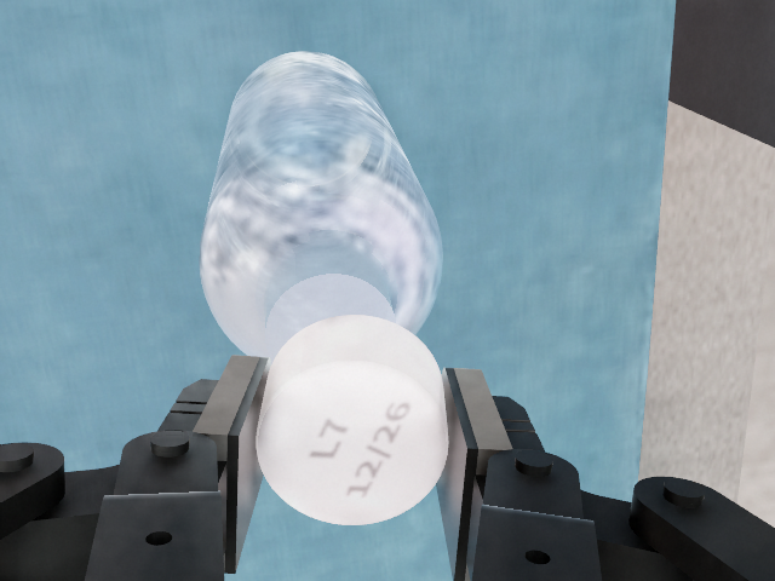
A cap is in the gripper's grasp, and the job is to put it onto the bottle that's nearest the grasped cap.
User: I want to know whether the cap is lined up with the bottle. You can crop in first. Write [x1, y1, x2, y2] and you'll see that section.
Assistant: [180, 240, 480, 540]
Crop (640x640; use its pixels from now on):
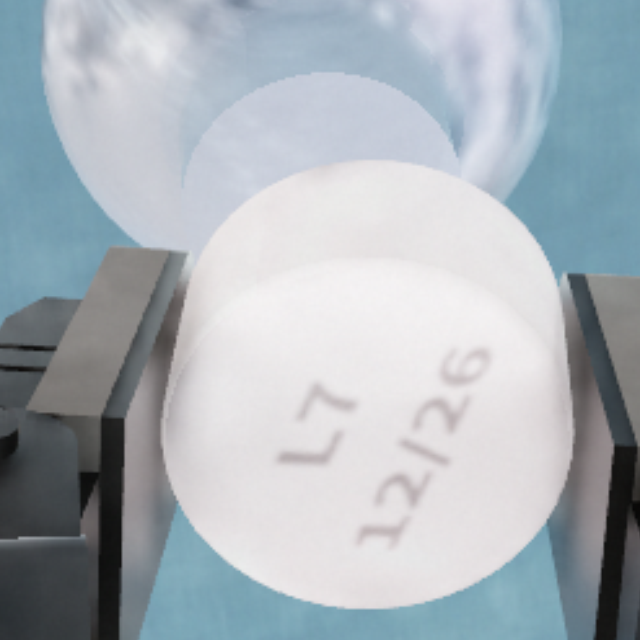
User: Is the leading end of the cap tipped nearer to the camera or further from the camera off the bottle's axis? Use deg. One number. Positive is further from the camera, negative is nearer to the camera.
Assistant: 1
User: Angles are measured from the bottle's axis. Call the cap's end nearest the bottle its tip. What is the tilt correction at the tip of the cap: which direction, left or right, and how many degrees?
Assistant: Left, 6°
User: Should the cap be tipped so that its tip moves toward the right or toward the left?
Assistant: Its tip should move toward the left.
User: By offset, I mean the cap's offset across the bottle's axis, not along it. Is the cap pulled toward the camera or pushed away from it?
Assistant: pushed
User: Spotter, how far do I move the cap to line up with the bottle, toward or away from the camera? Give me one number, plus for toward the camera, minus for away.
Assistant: +4.1 mm
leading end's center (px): (373, 329)
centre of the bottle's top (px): (324, 203)
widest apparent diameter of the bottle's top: 285 px
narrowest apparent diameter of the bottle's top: 248 px
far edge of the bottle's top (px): (344, 324)
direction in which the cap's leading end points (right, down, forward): [-0.02, -0.39, 0.92]
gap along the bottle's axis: 17.0 mm
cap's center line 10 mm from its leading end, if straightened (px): (384, 393)
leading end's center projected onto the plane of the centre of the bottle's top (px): (356, 237)
